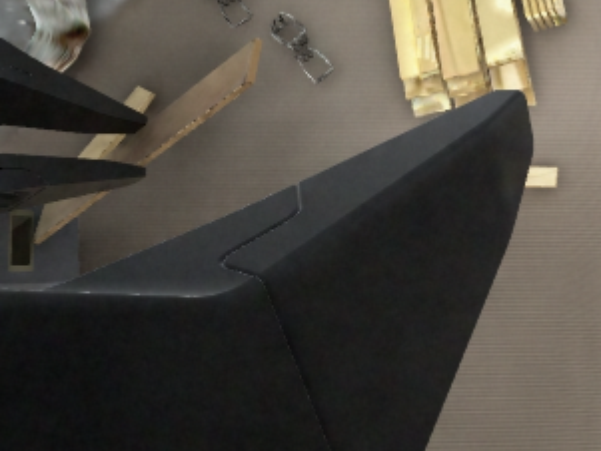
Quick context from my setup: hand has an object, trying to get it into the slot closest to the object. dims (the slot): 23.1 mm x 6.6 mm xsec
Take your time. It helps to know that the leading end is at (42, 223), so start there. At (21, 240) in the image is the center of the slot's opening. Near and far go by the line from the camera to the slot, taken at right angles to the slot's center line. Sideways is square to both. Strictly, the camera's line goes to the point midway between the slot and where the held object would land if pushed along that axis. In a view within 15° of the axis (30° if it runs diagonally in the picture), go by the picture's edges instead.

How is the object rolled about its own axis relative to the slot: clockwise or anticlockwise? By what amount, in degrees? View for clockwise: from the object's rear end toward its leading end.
Clockwise, 12°

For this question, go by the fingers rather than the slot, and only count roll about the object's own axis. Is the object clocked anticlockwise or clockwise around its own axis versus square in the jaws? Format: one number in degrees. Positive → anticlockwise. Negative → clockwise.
-9

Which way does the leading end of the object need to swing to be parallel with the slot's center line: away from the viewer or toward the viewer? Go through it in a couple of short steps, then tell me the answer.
If it were straight, the object would be seen about 32° from end-on
It's seen about 25° from end-on
Its rear end leans 32 - 25 = 7° toward the viewer, so its leading end points away from the viewer
So: Toward

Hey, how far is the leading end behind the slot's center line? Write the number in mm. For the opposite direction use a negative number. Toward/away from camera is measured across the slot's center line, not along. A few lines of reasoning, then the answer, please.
Leading end at (42, 223), slot at (21, 240)
Gap along the axis ≈ 9.5 mm
Pushed straight in, it lands at (30, 231)
Its miss has a component of 12.4 px away from the viewer
Scale that way ≈ 2.56 px/mm
Offset = 12.4 / 2.56 = 4.8 mm
So: +4.8

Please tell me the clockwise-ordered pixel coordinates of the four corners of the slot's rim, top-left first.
(12, 215), (31, 215), (30, 265), (10, 265)

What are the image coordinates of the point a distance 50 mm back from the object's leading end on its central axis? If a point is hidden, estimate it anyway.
(95, 182)
